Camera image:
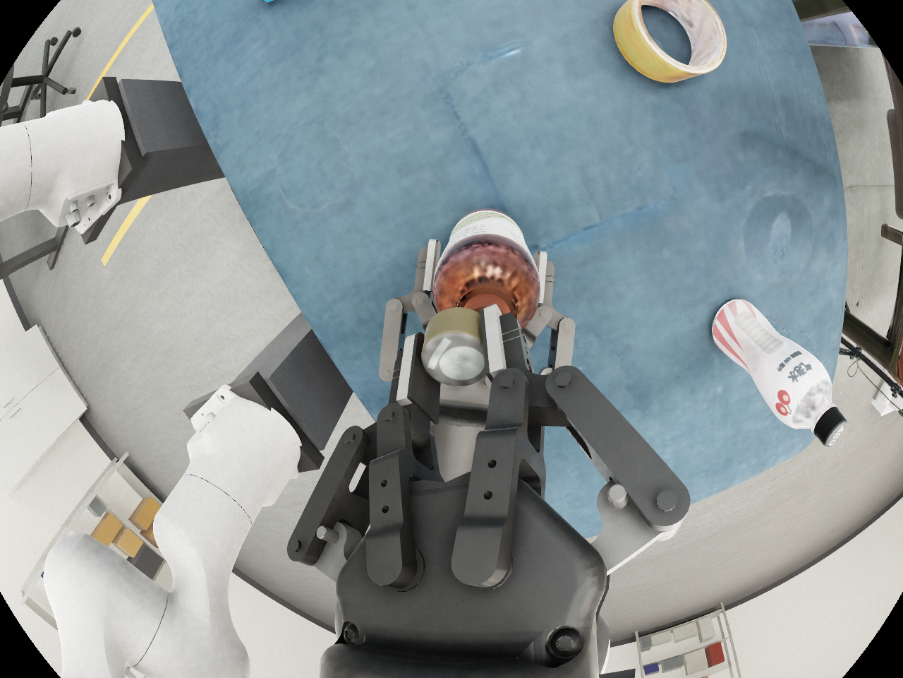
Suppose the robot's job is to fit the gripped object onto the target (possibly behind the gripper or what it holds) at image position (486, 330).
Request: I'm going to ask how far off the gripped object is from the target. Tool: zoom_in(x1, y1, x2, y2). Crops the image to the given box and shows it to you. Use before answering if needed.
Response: zoom_in(350, 220, 540, 410)
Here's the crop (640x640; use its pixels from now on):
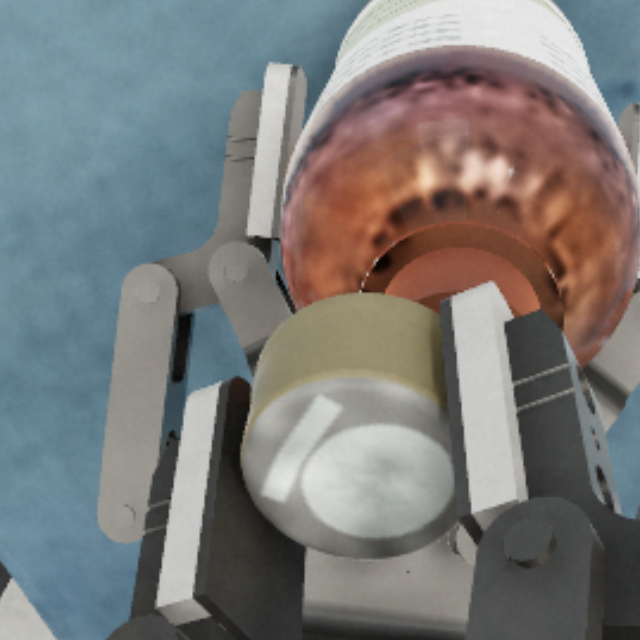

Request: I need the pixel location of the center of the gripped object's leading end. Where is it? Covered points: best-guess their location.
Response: (370, 391)

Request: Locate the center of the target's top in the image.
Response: (459, 372)

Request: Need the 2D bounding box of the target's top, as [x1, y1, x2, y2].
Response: [371, 291, 547, 448]

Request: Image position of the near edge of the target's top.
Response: (468, 290)

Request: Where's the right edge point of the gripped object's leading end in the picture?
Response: (486, 402)

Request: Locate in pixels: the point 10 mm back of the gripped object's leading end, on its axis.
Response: (364, 437)

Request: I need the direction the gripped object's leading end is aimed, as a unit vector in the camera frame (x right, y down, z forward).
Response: [0.10, -0.58, 0.81]

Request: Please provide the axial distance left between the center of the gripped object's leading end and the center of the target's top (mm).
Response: 11

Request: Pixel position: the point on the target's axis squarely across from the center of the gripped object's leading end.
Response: (458, 411)

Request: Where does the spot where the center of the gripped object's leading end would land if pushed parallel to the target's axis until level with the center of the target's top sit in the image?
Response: (376, 354)

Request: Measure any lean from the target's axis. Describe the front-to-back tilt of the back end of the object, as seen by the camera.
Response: Leaning away from the camera

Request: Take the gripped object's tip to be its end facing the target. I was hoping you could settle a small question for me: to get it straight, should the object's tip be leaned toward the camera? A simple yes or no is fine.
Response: No

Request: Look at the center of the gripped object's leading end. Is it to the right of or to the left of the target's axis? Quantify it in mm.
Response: 12 mm left

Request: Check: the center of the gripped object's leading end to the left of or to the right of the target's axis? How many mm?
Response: 12 mm left

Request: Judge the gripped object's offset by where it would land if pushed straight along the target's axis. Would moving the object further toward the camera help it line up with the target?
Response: No

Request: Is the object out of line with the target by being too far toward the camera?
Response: Yes
